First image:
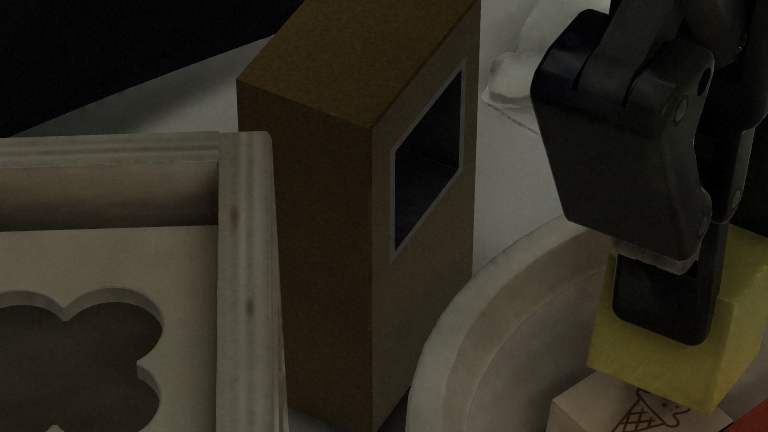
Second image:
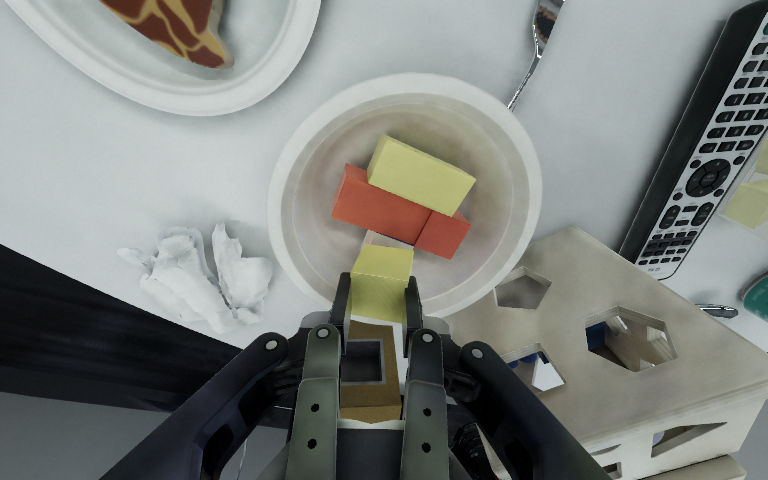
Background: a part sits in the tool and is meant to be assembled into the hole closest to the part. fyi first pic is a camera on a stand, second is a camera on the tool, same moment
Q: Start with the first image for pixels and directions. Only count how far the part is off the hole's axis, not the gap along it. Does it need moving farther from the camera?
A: Yes.

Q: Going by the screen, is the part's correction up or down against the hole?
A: The correction is up on the screen.

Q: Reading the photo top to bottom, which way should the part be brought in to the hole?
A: Toward the top
